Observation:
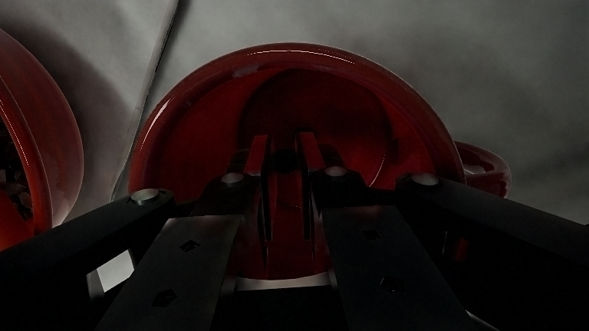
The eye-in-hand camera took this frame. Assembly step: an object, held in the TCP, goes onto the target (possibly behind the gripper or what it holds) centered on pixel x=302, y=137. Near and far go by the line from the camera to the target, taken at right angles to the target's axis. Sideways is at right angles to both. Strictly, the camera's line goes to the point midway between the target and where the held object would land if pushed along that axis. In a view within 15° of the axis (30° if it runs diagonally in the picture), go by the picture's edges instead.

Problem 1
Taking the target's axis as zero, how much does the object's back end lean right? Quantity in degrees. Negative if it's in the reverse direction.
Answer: 1
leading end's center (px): (286, 159)
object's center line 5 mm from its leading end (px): (285, 161)
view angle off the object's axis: 10°
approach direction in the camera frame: [0.14, -0.34, 0.93]
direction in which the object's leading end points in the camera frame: [0.05, -0.18, 0.98]
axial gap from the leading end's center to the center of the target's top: 34.4 mm
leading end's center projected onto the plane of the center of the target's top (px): (298, 136)
